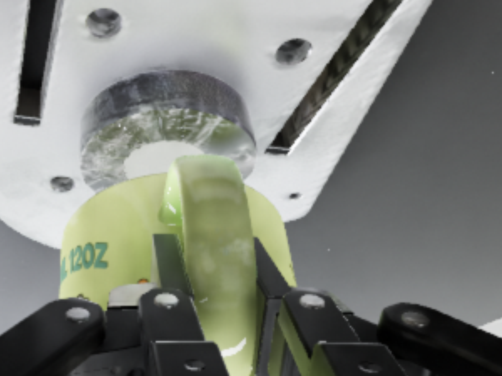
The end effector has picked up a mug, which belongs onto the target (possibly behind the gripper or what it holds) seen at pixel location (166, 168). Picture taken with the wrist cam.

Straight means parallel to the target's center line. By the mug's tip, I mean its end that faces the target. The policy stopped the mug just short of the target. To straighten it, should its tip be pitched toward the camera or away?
Its tip should be pitched toward the camera.
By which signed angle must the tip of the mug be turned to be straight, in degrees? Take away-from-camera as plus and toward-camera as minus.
-8°
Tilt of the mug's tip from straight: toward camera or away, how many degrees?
Away, 8°
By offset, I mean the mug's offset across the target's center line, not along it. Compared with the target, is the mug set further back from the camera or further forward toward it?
Further back
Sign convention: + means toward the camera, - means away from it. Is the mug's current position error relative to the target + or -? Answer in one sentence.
The error is -.
